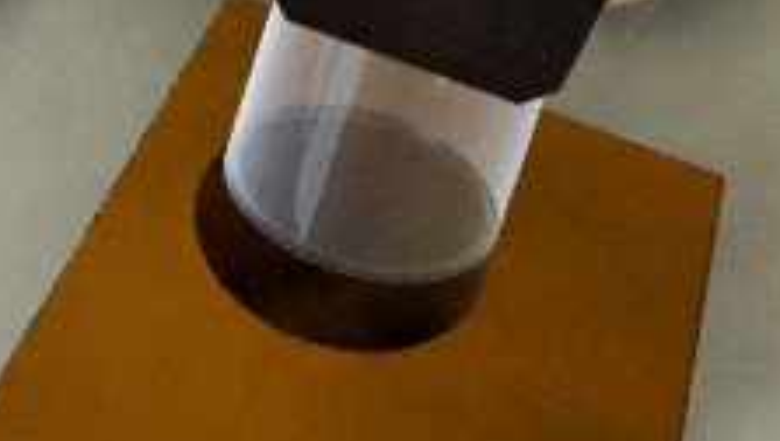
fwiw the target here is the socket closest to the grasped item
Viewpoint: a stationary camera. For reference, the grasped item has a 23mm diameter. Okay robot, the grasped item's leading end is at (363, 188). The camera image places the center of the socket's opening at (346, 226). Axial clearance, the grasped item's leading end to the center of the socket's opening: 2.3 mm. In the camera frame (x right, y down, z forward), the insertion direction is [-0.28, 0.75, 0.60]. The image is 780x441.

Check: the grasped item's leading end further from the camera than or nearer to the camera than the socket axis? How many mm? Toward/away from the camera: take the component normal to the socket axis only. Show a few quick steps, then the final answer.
Leading end at (363, 188), socket at (346, 226)
Gap along the axis ≈ 2.3 mm
Pushed straight in, it lands at (357, 207)
Its miss has a component of 21.7 px further from the camera
Scale that way ≈ 8.99 px/mm
Offset = 21.7 / 8.99 = 2.4 mm
Answer: further, 2.4 mm
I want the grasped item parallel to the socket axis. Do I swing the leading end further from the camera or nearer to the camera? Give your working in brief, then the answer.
Leading end at (363, 188)
10 mm back along its center line: (396, 88)
If it were straight, that would be at (393, 102)
The difference has a component of 16.5 px further from the camera
At about 8.58 px/mm, that's 16.5 / 8.58 = 1.9 mm
Its tail end leans asin(1.9 / 10) = 11° that way, so its leading end points nearer to the camera
Answer: further
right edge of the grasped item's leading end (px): (497, 232)
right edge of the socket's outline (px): (490, 275)
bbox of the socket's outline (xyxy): [194, 116, 492, 351]
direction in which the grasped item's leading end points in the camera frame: [-0.29, 0.85, 0.43]
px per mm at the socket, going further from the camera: 9.1
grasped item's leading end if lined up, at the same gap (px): (352, 207)
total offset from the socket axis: 2.4 mm
